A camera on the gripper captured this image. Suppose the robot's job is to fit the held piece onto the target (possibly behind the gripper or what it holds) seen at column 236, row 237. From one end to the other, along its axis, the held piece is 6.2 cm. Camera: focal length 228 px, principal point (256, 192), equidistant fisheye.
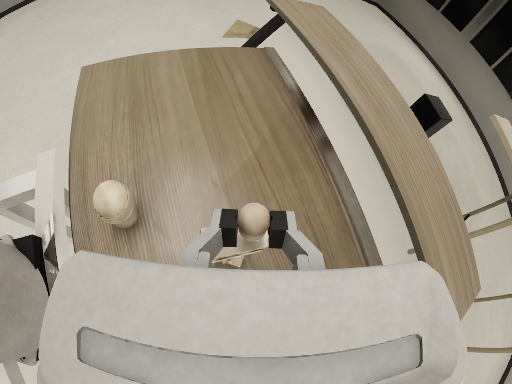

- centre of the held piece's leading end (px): (252, 227)
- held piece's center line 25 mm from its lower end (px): (254, 224)
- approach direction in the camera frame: [-0.24, 0.35, 0.90]
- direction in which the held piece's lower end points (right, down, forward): [-0.09, 0.22, 0.97]
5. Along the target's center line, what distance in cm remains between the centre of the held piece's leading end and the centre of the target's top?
Hard to tell when looking along the axis: about 1.30 to 3.40 cm. A side view would help.
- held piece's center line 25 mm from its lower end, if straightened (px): (260, 219)
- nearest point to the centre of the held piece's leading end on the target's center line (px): (240, 233)
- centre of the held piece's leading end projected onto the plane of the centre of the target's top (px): (247, 231)
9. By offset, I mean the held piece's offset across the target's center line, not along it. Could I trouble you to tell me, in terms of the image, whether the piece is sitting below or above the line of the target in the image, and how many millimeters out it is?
Above, 5.8 mm
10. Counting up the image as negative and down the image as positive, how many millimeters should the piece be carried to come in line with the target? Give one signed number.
+5.8 mm
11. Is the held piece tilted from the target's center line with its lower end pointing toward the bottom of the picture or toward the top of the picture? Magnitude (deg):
up, 9 degrees
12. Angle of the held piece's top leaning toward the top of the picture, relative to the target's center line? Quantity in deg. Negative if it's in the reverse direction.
-9
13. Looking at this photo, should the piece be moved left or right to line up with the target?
It should be moved left.
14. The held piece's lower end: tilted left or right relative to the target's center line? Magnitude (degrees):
right, 9 degrees
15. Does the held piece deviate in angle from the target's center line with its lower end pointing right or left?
right
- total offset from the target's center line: 1.16 cm
